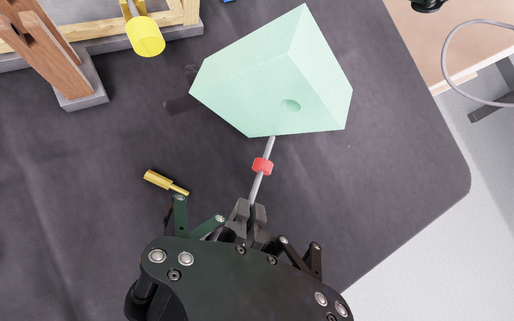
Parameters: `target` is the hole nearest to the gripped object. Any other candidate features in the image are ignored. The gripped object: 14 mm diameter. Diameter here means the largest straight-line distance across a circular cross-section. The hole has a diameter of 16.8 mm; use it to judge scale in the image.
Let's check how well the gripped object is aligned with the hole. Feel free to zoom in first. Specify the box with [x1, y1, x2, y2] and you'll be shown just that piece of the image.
[200, 60, 370, 230]
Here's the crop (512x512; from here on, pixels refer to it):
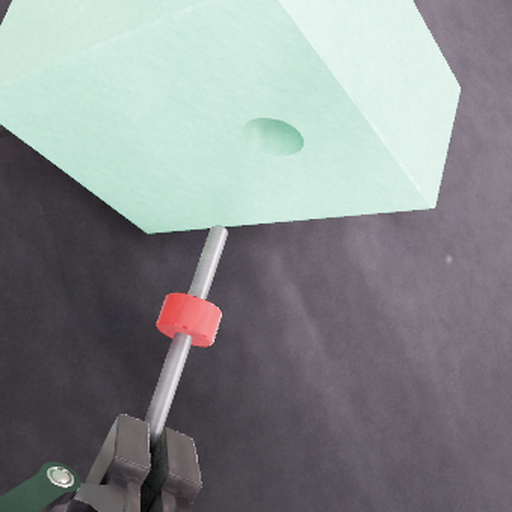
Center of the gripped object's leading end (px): [220, 227]
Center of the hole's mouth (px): [272, 137]
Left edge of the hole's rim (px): [242, 128]
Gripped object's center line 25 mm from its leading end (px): [189, 320]
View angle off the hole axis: 57.2°
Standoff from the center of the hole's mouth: 32 mm
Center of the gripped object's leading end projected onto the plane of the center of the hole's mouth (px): [254, 121]
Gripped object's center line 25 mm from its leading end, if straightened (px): [190, 320]
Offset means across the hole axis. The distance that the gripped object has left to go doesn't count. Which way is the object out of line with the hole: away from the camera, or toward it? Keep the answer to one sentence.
It is out of line toward the camera.
